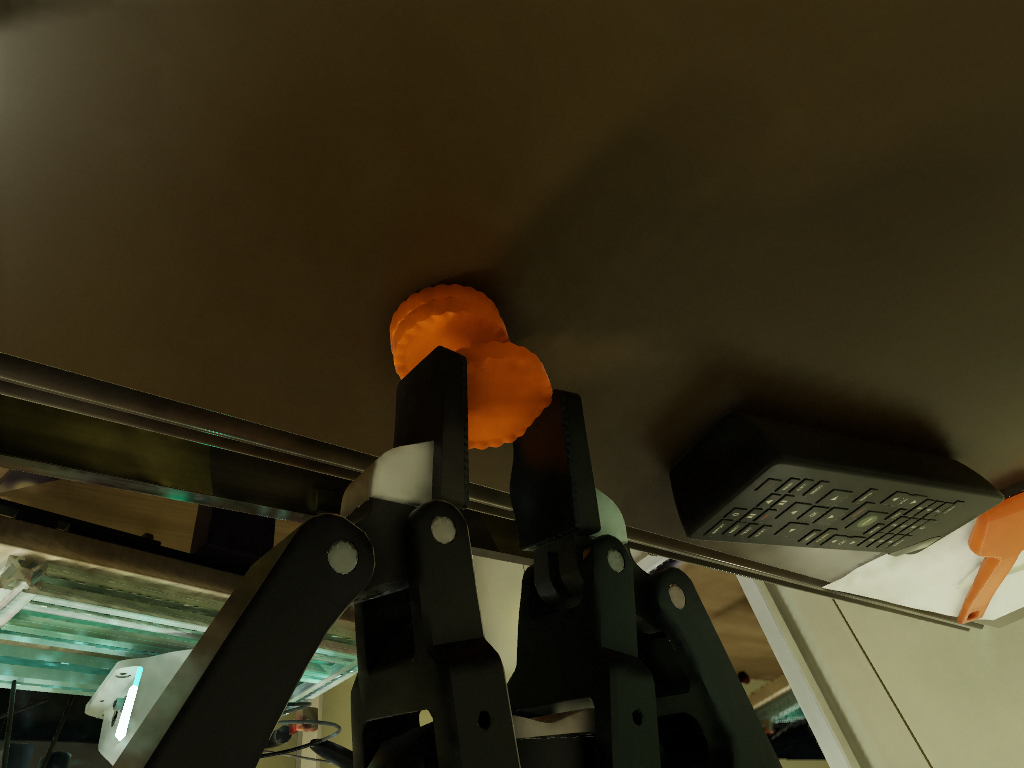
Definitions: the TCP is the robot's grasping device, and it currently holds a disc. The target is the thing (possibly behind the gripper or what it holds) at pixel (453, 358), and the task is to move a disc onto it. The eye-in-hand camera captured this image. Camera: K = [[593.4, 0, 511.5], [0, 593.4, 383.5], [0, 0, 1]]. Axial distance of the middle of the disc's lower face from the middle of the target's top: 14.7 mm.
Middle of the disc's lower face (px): [485, 389]
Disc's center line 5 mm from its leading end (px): [488, 402]
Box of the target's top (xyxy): [394, 312, 511, 398]
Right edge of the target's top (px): [511, 346]
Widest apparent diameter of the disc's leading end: 126 px
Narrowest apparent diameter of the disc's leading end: 88 px
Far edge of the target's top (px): [462, 397]
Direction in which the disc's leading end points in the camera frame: [-0.22, -0.68, 0.70]
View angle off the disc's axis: 46 deg
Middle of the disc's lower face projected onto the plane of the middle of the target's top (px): [476, 350]
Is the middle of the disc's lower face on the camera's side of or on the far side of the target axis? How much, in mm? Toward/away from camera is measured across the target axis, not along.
1 mm to the camera's side
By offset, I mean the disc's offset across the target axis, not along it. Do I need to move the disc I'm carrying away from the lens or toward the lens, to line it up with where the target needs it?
I need to move it away from the lens.
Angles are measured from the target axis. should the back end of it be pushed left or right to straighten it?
left
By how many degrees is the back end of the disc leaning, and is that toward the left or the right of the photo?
2°, toward the right.
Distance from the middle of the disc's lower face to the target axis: 7 mm
